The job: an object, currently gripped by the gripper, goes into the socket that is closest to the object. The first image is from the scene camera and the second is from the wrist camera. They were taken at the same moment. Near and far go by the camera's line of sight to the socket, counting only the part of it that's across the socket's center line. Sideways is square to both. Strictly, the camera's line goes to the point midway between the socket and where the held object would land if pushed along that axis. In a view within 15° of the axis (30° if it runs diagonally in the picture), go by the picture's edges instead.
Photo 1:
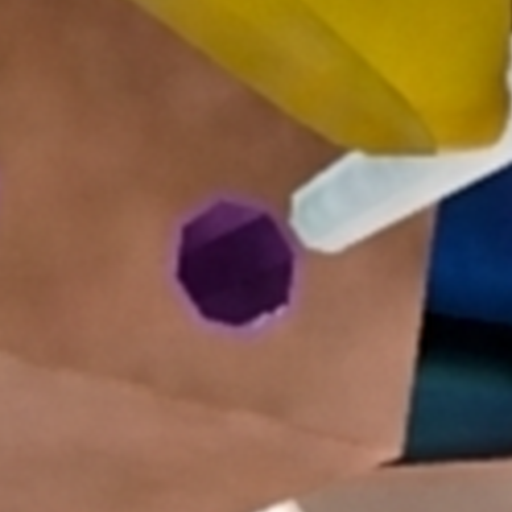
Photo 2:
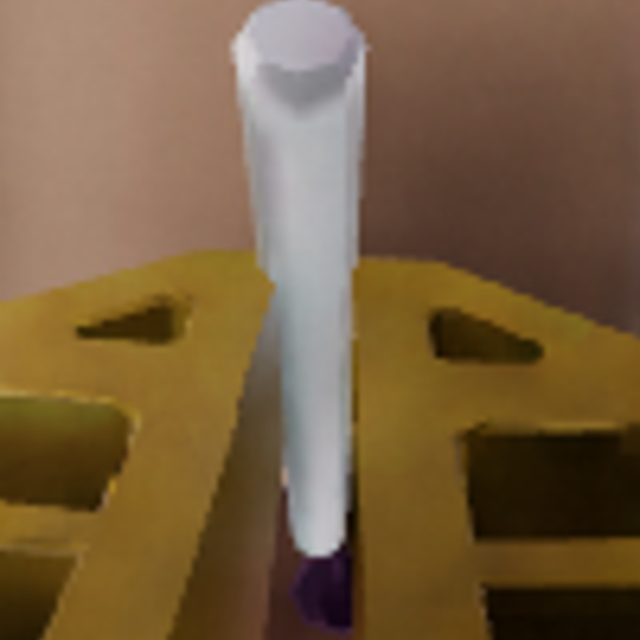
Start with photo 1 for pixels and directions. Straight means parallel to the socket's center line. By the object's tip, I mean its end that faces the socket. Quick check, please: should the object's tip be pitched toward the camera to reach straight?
Yes
